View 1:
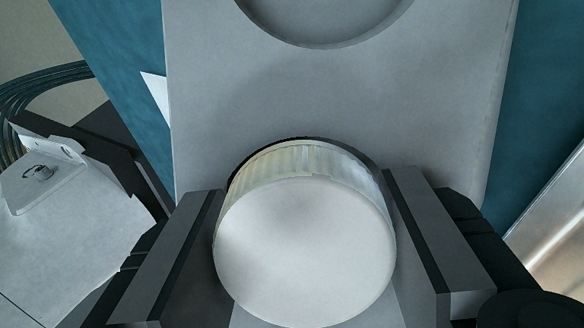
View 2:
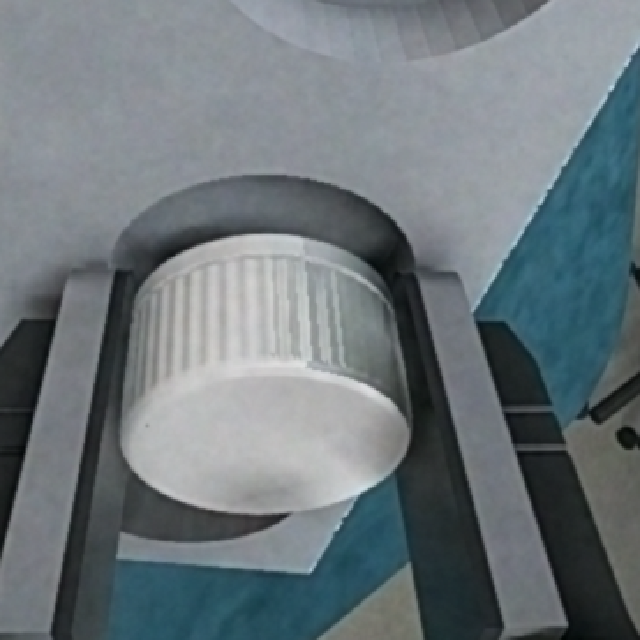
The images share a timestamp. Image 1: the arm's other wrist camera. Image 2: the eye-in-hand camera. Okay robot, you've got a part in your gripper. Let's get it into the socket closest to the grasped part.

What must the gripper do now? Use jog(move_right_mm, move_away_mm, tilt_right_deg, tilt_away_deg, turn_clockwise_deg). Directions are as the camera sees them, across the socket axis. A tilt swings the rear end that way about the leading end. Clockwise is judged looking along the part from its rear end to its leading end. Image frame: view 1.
jog(0.6, 3.3, 1, 0, 0)
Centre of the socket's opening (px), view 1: (307, 220)
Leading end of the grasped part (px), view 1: (304, 213)
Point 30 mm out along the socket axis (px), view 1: (309, 322)
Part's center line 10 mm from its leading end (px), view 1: (303, 239)
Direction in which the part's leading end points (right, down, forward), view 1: [0.03, -0.37, 0.93]
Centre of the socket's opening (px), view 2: (261, 284)
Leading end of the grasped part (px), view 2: (262, 320)
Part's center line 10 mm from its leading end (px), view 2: (264, 395)
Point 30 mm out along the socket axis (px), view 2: (266, 548)
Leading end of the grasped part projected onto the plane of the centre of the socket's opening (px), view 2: (262, 301)
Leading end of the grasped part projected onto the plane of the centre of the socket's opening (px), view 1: (304, 207)
